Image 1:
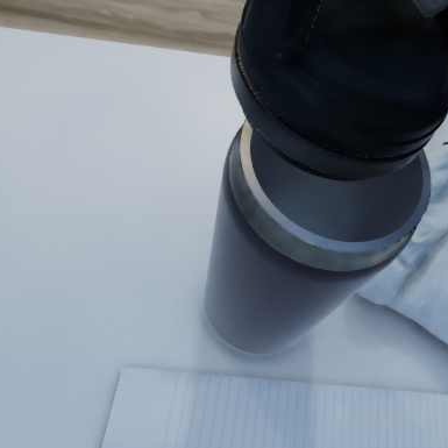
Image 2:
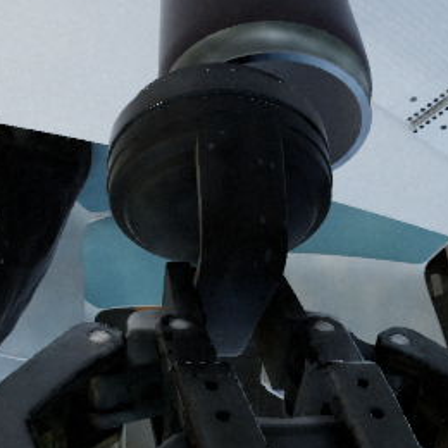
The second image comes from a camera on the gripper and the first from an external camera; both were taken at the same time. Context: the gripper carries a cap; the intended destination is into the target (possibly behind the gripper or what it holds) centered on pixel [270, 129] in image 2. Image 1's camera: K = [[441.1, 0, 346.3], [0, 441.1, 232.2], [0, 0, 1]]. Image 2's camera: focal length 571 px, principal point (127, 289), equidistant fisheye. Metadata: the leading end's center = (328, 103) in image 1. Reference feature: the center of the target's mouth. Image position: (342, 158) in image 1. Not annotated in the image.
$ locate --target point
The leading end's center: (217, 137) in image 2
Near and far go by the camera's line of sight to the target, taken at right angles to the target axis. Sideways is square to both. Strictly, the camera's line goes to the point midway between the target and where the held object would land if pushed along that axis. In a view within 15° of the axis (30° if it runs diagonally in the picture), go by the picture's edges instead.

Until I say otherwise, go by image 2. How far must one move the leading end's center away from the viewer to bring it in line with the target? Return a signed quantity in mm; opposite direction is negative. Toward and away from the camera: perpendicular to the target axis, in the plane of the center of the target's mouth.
5
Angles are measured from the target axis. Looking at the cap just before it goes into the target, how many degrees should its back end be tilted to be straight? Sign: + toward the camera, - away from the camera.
-4°
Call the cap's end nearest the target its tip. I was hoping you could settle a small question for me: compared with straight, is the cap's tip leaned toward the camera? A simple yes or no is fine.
No
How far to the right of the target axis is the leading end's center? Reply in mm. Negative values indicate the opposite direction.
-20
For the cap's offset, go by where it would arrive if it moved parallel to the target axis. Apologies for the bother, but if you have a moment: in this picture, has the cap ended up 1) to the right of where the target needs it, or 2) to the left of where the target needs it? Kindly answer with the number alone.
2
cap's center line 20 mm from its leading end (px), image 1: (348, 65)
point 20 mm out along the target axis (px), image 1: (359, 127)
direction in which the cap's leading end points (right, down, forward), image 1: [-0.37, 0.42, 0.83]
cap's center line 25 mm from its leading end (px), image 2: (220, 190)
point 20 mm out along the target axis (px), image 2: (275, 171)
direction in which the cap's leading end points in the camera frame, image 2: [0.06, -0.87, 0.48]
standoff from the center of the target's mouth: 7 mm
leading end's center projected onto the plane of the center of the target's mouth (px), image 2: (216, 122)
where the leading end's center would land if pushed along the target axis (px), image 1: (323, 115)
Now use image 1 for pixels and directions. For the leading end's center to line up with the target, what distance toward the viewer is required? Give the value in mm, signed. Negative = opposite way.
15
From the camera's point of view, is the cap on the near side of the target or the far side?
The far side.
